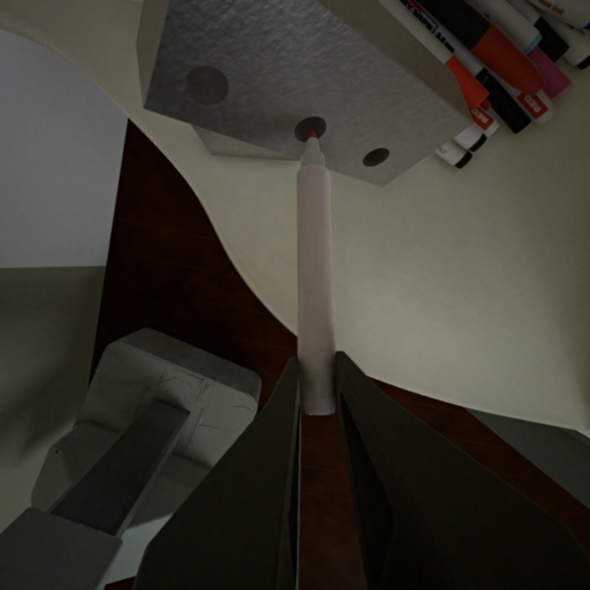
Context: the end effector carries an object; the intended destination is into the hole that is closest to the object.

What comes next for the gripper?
Tilt the object's tail end 11° right and 3° to the far side, pivoting on its leading end. Shift the object 0.8 mm left and 3.3 mm to the far side. Then guide it straight in.
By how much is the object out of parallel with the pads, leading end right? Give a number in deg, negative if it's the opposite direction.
2
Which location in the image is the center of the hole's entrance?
(310, 130)
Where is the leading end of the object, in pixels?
(312, 129)
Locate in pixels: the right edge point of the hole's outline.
(326, 124)
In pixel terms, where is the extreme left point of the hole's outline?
(294, 135)
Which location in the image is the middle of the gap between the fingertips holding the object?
(316, 366)
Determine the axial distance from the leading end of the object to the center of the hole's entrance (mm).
3.1 mm
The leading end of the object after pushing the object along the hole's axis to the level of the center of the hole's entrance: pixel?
(310, 124)
